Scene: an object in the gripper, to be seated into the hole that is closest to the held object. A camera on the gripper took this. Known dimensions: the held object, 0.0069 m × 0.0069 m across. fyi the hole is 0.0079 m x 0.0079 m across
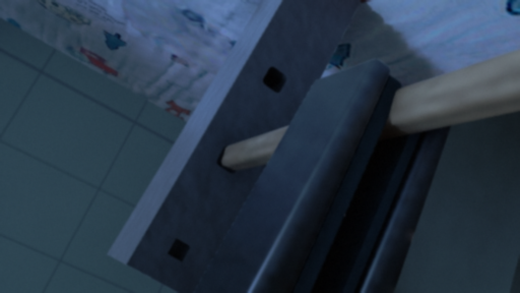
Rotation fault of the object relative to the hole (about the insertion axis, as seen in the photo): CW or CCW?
CCW
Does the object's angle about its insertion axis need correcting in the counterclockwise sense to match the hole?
No.
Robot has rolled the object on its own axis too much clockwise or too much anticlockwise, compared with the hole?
anticlockwise
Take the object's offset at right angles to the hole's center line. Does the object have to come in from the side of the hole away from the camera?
No
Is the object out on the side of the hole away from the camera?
No
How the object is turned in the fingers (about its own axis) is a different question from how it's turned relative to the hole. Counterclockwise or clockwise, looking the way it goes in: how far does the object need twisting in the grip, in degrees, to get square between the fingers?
clockwise, 9.1 degrees
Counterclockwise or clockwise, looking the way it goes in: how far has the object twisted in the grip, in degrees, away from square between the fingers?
counterclockwise, 9.1 degrees
